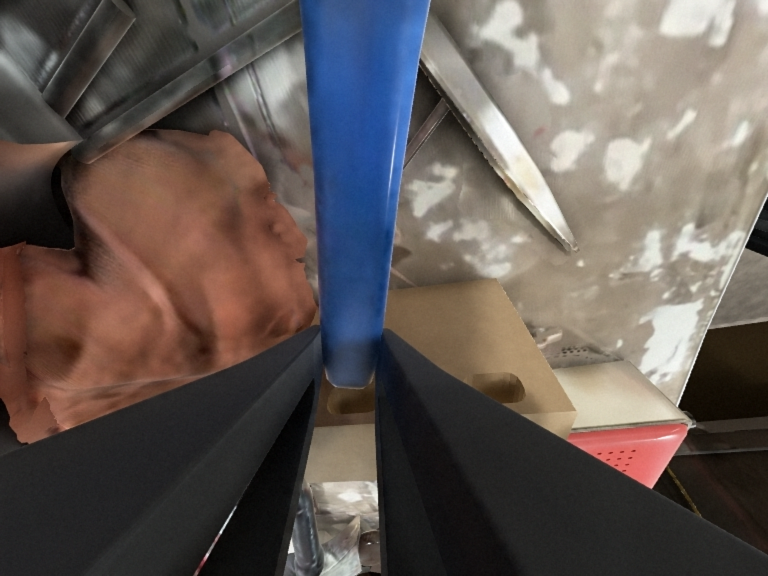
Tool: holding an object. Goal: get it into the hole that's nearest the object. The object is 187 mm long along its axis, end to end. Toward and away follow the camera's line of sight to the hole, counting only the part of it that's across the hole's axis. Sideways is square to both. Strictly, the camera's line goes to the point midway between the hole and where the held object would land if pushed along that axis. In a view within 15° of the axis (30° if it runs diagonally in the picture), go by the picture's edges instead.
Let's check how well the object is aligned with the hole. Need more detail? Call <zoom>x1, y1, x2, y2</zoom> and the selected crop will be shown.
<zoom>180, 220, 430, 470</zoom>
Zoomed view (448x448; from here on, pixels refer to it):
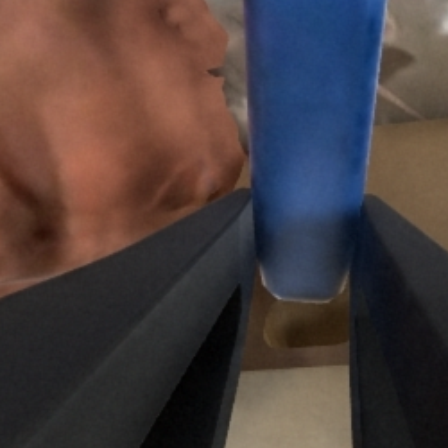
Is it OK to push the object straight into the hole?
Not yet. Tilt the object's tail end 11 deg to the left and 13 deg away from the viewer, pivoting on its leading end. Then slide it straight in.
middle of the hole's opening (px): (311, 318)
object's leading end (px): (304, 289)
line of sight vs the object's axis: 30 deg
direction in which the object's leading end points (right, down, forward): [-0.11, 0.75, 0.65]
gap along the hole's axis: 0.0087 m
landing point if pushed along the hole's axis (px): (314, 319)
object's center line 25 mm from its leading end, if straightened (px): (267, 184)
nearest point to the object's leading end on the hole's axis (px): (301, 289)
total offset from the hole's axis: 0.0006 m
